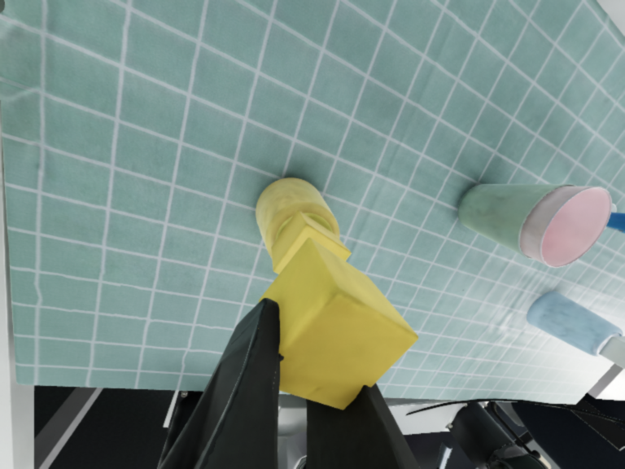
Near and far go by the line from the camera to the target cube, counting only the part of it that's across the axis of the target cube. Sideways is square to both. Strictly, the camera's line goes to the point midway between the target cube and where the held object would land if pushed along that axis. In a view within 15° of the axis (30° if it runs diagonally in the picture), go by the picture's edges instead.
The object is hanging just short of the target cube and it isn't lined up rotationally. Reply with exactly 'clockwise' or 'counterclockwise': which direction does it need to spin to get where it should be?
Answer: counterclockwise

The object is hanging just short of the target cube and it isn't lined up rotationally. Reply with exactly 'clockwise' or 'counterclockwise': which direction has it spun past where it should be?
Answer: clockwise

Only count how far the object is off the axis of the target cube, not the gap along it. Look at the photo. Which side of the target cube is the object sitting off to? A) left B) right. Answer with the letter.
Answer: A

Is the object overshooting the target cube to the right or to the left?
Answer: left

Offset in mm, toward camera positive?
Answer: 7.9 mm

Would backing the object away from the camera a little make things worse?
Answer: No
